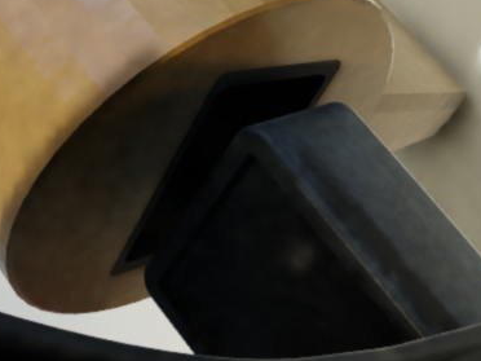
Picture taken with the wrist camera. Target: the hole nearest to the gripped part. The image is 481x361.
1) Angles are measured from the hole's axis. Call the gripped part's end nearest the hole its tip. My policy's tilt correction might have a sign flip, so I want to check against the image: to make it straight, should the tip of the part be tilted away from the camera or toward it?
The tip should be tilted away from the camera.
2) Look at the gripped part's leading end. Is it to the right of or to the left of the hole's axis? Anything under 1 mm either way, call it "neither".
neither
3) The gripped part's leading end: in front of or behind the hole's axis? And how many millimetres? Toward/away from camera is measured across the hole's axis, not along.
In front, 8.3 mm
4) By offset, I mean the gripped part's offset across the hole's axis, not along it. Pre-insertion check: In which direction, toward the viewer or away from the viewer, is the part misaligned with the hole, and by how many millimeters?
Toward the viewer, 8.3 mm
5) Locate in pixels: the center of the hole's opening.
(225, 169)
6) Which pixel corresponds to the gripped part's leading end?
(236, 184)
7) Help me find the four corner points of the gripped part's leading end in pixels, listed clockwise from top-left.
(239, 120), (336, 94), (233, 232), (136, 273)
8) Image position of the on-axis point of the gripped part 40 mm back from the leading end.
(361, 336)
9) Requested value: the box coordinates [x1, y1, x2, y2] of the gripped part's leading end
[136, 94, 336, 273]
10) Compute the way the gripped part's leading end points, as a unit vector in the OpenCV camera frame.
[-0.65, -0.74, 0.19]
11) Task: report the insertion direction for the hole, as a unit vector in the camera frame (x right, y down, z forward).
[-0.63, -0.72, 0.28]
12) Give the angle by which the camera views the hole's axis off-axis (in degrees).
65°
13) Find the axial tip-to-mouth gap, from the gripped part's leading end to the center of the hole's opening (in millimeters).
7.9 mm
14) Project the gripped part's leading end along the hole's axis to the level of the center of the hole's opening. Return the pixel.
(214, 156)
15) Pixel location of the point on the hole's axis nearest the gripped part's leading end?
(246, 196)
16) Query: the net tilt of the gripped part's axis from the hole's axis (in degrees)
5°
